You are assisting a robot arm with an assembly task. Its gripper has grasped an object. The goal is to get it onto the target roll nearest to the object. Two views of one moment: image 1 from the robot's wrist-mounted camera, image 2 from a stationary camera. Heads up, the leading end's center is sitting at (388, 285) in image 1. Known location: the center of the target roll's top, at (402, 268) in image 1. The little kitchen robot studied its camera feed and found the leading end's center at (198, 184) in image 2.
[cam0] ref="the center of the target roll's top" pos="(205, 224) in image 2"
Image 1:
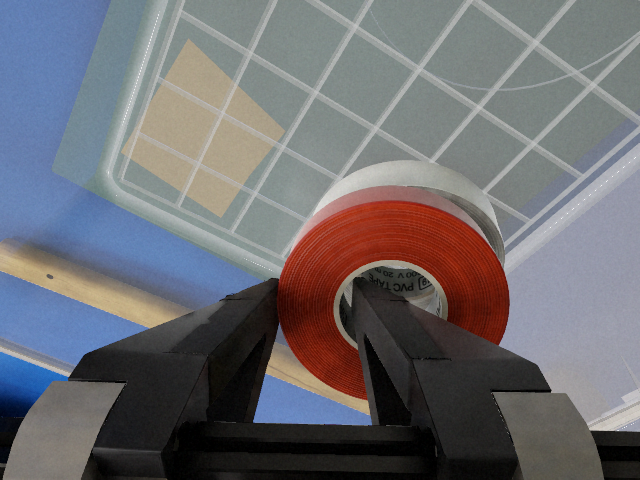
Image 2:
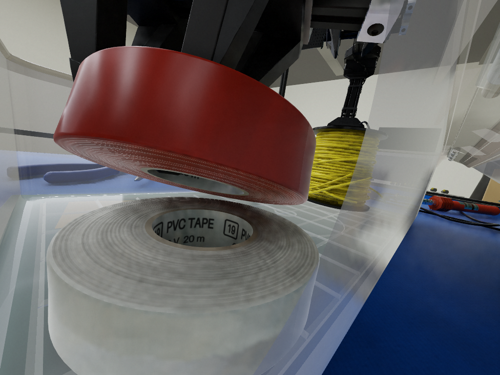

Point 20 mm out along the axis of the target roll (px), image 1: (404, 308)
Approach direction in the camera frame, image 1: [0.10, -0.64, 0.76]
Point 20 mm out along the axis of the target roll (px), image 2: (212, 164)
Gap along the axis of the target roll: 12.3 mm
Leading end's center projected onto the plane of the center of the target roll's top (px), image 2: (194, 218)
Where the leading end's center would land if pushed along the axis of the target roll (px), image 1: (387, 261)

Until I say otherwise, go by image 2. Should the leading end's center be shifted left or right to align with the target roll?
Right

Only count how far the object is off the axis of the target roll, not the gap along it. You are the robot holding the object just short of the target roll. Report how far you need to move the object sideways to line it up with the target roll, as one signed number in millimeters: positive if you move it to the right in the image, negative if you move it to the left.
+3.7 mm

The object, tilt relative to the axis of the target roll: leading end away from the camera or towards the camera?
Towards

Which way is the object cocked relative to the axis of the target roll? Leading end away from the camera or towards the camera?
Towards

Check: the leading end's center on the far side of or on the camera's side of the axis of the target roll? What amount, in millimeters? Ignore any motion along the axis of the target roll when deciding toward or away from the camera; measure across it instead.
5.0 mm to the far side

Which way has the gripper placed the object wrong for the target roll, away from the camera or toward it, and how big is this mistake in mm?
Away from the camera, 5.0 mm.

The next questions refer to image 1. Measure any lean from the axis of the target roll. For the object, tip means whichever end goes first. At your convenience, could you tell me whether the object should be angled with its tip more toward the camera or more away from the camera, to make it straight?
Toward
